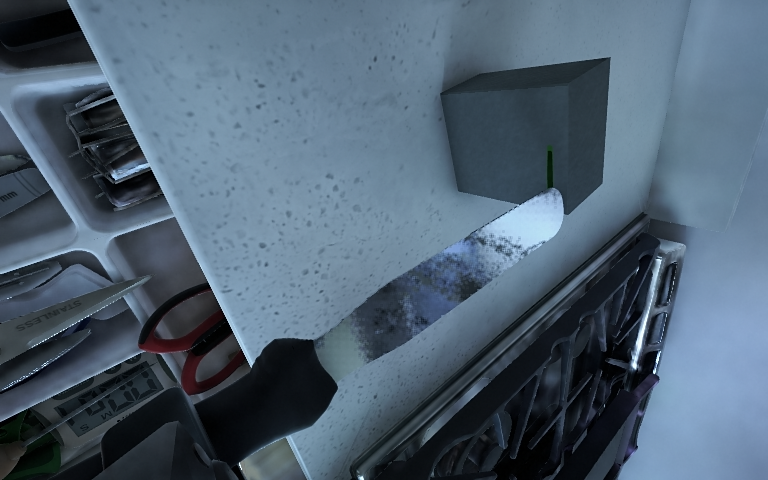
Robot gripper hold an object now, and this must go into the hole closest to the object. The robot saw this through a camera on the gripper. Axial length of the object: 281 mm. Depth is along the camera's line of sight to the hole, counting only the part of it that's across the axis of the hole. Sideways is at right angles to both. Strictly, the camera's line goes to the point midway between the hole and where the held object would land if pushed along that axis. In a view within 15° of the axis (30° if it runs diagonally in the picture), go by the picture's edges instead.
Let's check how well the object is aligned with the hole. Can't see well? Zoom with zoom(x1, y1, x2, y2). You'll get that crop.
zoom(440, 90, 720, 370)
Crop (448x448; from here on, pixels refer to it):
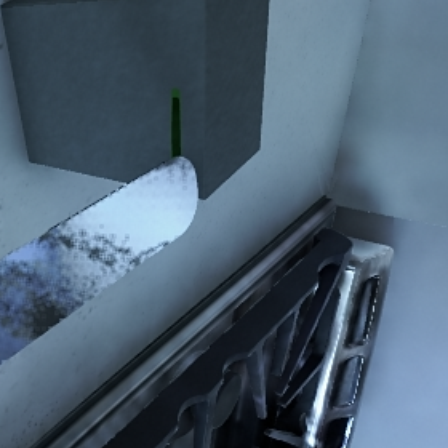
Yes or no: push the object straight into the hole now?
No. Tilt the object's rear end 6° down in the image, pivoting on its leading end. Shift the object 1.67 cm up in the image and 0.09 cm away from the camera. Then slide it straight in.
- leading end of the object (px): [196, 184]
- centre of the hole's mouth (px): [175, 137]
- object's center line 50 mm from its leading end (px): [96, 250]
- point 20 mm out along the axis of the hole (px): [143, 163]
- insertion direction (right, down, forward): [0.75, -0.52, 0.41]
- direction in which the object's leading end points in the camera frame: [0.81, -0.43, 0.39]
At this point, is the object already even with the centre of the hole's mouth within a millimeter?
no
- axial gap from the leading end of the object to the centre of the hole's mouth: 1.09 cm
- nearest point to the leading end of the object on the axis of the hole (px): [158, 151]
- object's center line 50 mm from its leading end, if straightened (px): [106, 264]
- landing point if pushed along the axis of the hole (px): [212, 169]
